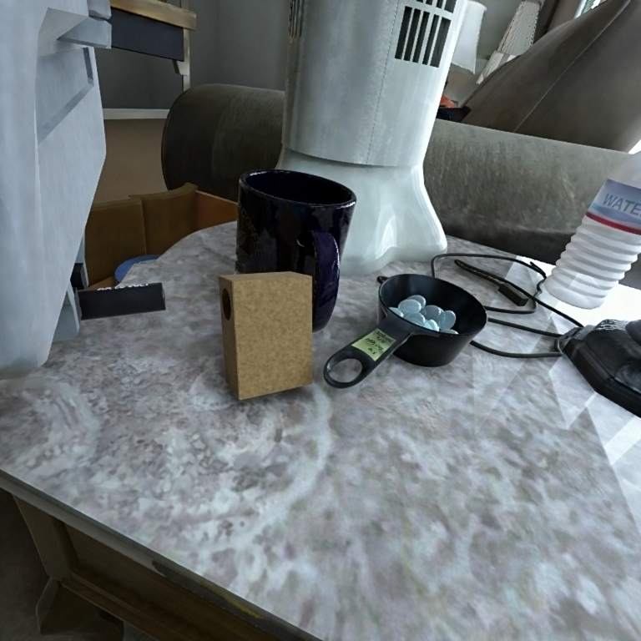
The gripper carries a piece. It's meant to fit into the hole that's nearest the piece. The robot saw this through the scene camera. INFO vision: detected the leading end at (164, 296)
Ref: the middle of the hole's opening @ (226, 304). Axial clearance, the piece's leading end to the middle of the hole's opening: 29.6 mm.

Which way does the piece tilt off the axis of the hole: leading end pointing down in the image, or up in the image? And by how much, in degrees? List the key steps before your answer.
Leading end at (164, 296)
30 mm back along its center line: (95, 303)
If it were straight, that would be at (94, 301)
The difference has a component of 2.2 px down in the image
At about 2.17 px/mm, that's 2.2 / 2.17 = 1.0 mm
Its rear end leans asin(1.0 / 30) = 2° that way, so its leading end points up in the image
=> 2 deg up
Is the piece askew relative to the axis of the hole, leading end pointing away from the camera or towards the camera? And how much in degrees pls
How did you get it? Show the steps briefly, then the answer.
If it were straight, the piece would be seen about 85° from end-on
It's seen about 92° from end-on
Its rear end leans 92 - 85 = 7° away from the camera, so its leading end points towards the camera
=> 7 deg towards
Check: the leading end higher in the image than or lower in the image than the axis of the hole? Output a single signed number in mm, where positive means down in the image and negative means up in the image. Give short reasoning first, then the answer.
Leading end at (164, 296), hole at (226, 304)
Gap along the axis ≈ 29.6 mm
Pushed straight in, it lands at (224, 291)
Its miss has a component of 12.8 px up in the image
Scale that way ≈ 1.87 px/mm
Offset = 12.8 / 1.87 = 6.8 mm
=> -6.8
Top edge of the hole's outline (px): (224, 287)
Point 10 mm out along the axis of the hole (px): (207, 306)
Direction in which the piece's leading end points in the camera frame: [0.92, -0.14, 0.36]
